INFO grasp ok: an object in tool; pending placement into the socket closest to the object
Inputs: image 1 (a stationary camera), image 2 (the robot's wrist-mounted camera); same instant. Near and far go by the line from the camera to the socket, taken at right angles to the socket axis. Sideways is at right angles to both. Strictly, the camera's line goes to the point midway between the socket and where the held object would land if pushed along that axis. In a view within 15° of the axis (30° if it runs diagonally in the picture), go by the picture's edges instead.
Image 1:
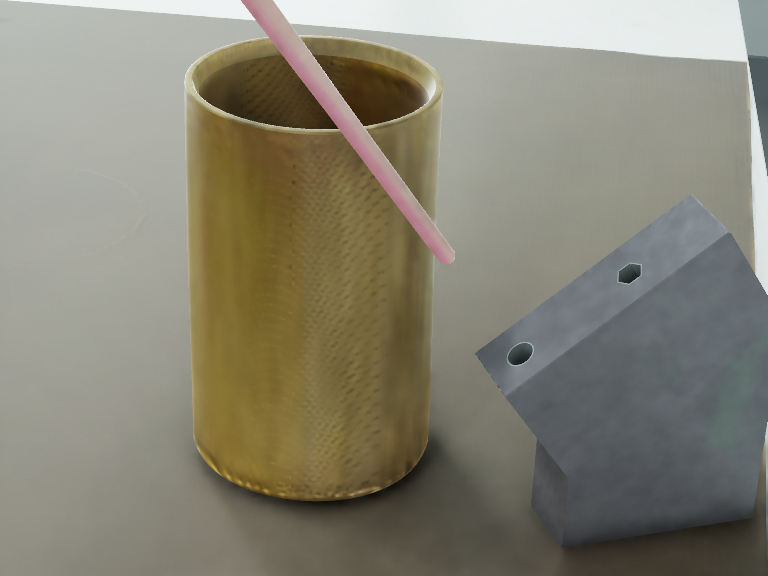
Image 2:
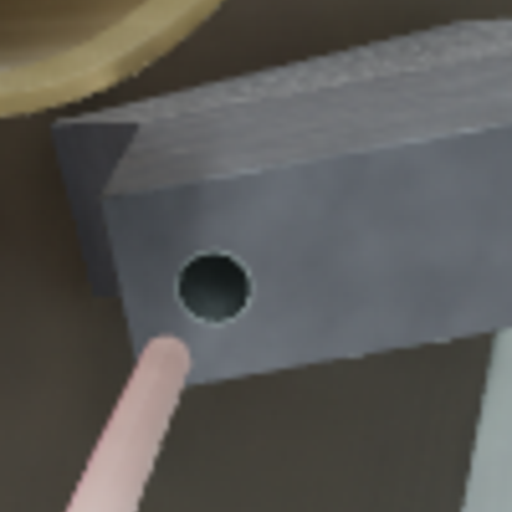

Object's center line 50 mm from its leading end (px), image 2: (109, 493)
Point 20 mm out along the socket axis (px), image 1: (489, 313)
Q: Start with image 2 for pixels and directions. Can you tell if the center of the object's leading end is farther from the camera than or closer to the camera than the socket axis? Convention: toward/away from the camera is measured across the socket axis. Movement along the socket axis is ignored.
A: Closer
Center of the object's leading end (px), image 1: (449, 260)
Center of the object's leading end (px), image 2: (167, 356)
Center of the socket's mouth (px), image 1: (520, 353)
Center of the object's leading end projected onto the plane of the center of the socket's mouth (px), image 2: (207, 260)
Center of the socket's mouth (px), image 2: (214, 287)
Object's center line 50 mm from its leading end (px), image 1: (361, 141)
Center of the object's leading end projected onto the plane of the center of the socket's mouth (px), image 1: (515, 348)
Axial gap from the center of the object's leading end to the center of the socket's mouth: 42.3 mm
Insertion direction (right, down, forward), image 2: [0.07, -0.28, 0.96]
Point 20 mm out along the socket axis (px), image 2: (196, 331)
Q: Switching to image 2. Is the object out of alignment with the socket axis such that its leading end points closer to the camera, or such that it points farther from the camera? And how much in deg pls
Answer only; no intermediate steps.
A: Farther, 1 degree
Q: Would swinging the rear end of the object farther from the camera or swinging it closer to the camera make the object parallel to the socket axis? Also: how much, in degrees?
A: Farther, 1 degree
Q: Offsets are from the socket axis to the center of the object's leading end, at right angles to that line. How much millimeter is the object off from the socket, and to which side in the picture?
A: 1.9 mm to the left
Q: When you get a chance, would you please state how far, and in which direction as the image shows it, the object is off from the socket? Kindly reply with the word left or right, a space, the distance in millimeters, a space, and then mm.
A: left 1.9 mm
